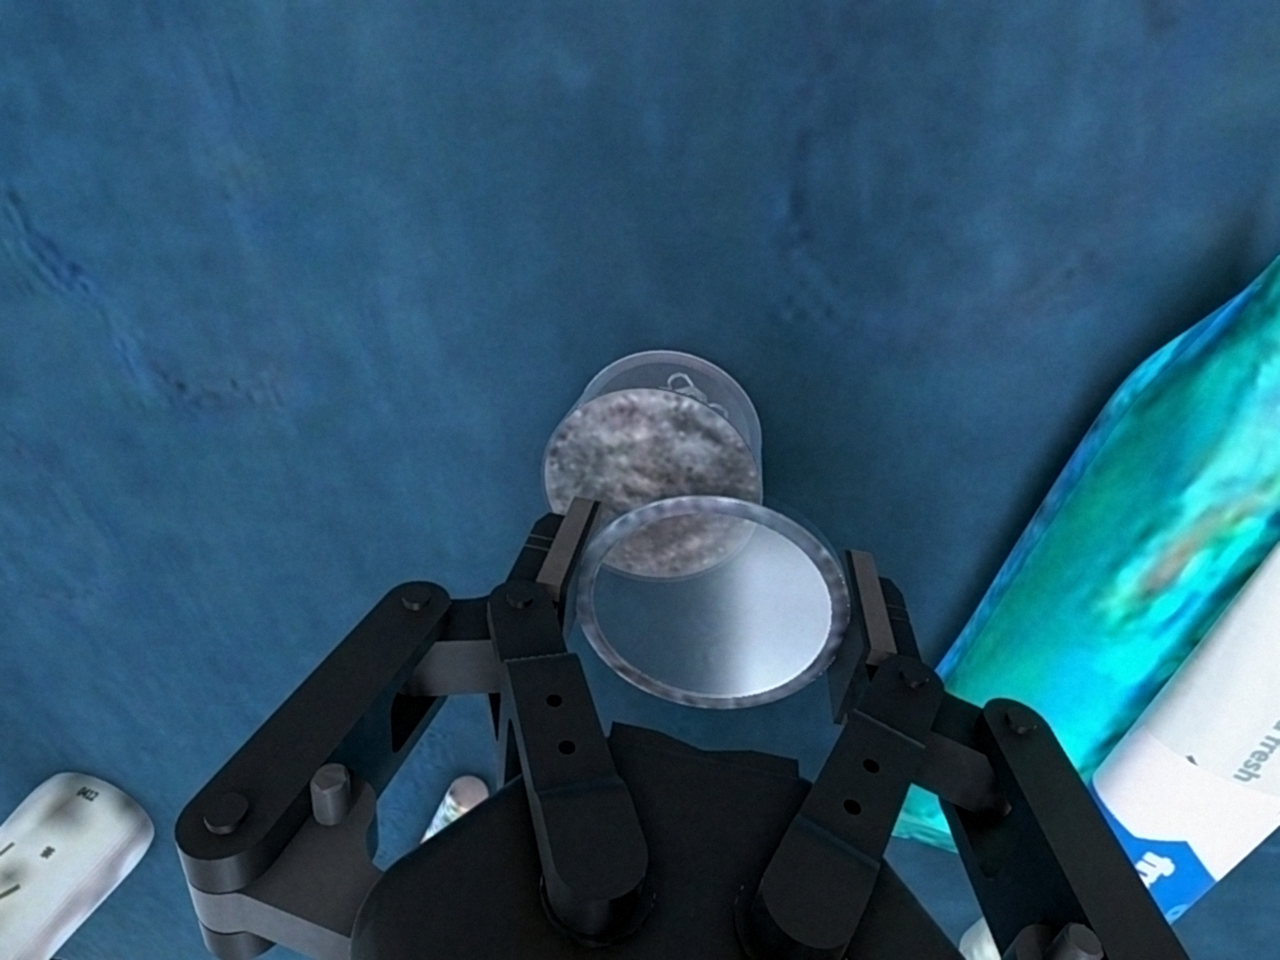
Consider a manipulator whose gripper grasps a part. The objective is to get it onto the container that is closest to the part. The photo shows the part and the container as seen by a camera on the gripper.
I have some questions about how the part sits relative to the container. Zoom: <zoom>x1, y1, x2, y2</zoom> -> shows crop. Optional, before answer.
<zoom>380, 230, 950, 800</zoom>
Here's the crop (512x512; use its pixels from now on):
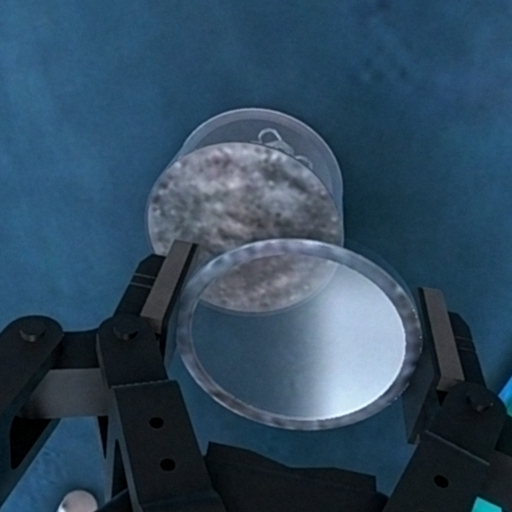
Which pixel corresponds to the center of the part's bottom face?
(296, 328)
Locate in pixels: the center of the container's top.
(242, 233)
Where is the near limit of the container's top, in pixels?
(260, 142)
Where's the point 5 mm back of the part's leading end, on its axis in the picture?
(295, 341)
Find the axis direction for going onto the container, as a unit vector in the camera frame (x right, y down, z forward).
[0.17, -0.50, 0.85]
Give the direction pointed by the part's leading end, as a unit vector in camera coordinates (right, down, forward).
[0.15, -0.51, 0.84]
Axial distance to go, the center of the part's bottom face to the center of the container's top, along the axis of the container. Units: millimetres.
30.2 mm
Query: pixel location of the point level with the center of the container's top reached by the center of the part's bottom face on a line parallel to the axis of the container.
(306, 263)
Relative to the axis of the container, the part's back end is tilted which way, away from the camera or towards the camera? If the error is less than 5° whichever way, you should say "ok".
ok
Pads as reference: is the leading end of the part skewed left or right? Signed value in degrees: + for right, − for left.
+1
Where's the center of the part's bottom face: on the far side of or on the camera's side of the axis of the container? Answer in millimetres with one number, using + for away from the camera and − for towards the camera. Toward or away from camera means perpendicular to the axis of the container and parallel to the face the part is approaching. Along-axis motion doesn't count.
+5.1
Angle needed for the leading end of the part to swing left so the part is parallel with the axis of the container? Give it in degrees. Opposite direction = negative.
-1
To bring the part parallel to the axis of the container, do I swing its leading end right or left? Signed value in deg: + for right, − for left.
+1
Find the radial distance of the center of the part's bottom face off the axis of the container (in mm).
20.7
